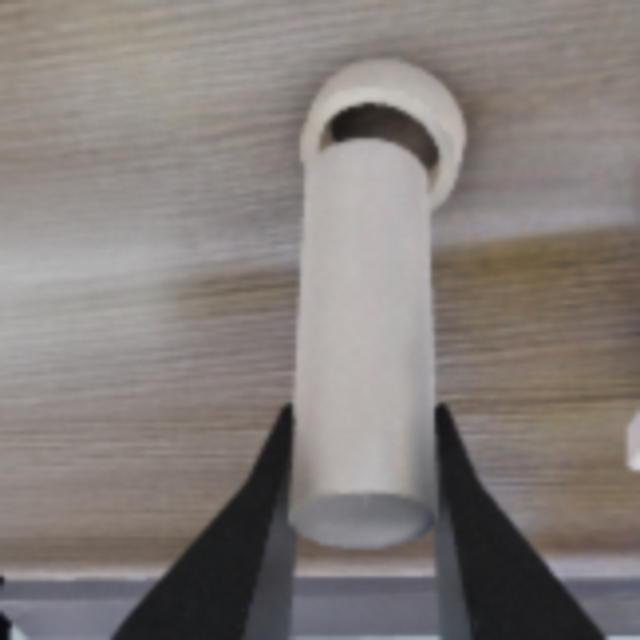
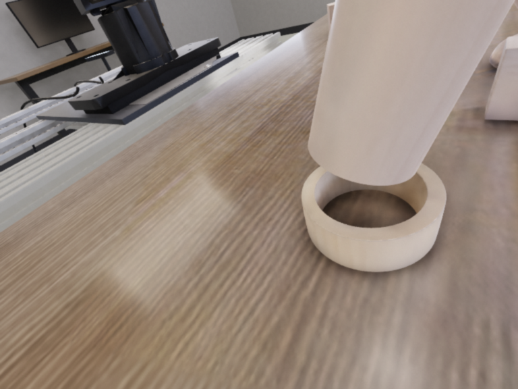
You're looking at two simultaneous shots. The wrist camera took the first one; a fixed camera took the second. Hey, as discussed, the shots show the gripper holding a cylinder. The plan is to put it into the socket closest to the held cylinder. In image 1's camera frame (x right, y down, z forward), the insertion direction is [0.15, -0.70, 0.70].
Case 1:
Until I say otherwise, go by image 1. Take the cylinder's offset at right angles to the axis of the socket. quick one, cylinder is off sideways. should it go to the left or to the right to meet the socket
to the right
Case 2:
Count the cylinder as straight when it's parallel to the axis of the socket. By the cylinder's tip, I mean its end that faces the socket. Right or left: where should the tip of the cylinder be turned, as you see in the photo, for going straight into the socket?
right
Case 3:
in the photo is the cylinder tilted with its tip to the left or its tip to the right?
left
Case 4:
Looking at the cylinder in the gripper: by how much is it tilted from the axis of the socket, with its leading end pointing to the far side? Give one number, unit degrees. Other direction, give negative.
-10
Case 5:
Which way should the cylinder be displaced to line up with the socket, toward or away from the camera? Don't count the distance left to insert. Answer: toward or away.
away
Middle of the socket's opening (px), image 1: [378, 159]
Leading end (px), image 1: [366, 182]
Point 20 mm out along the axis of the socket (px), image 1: [362, 203]
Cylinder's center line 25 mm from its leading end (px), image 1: [366, 261]
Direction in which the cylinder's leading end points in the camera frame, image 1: [-0.03, -0.85, 0.52]
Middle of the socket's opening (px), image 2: [366, 188]
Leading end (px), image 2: [360, 151]
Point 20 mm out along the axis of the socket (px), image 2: [367, 131]
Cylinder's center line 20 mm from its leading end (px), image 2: [386, 79]
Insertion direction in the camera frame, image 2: [0.26, 0.74, 0.62]
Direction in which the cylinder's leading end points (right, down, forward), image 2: [-0.04, 0.73, 0.68]
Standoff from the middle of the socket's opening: 13 mm
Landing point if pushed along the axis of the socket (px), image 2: [360, 186]
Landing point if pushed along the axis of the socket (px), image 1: [377, 153]
